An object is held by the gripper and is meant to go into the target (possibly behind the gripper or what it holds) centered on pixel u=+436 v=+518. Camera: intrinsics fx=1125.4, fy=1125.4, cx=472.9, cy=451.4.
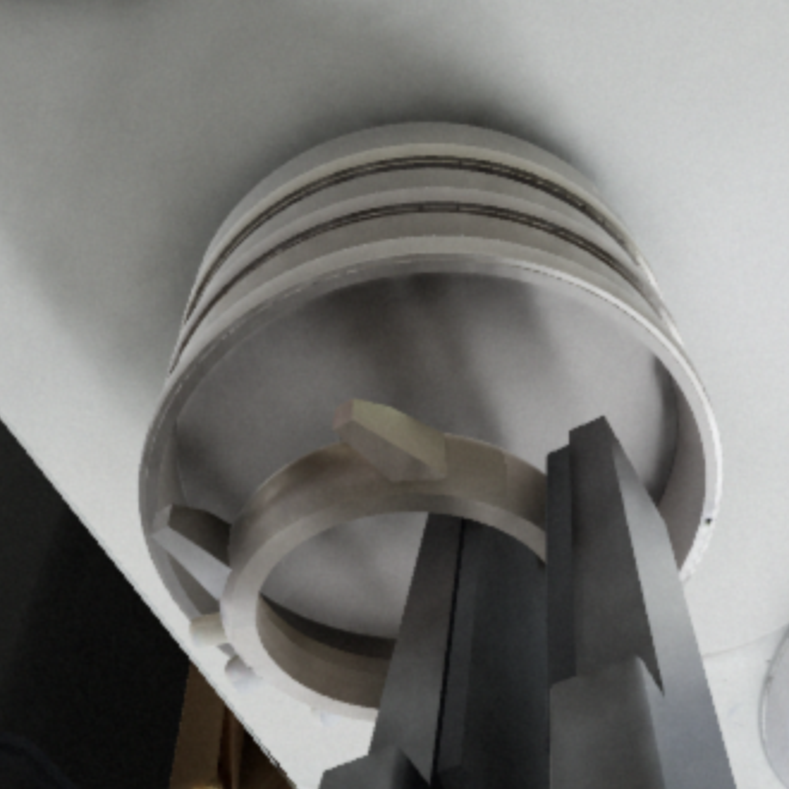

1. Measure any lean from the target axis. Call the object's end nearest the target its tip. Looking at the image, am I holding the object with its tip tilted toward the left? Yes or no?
No
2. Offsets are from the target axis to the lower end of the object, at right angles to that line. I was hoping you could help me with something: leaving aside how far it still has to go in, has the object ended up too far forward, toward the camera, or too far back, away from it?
forward
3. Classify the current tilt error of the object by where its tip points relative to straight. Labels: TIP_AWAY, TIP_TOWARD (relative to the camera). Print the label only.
TIP_TOWARD
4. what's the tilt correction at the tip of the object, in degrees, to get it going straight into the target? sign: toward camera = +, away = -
-6°
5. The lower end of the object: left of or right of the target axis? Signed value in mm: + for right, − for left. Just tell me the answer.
-4
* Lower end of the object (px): [408, 558]
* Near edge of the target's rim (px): [421, 270]
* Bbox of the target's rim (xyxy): [158, 270, 704, 706]
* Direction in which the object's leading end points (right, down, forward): [-0.06, -0.67, 0.74]
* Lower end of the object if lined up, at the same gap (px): [440, 562]
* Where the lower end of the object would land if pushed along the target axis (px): [406, 514]
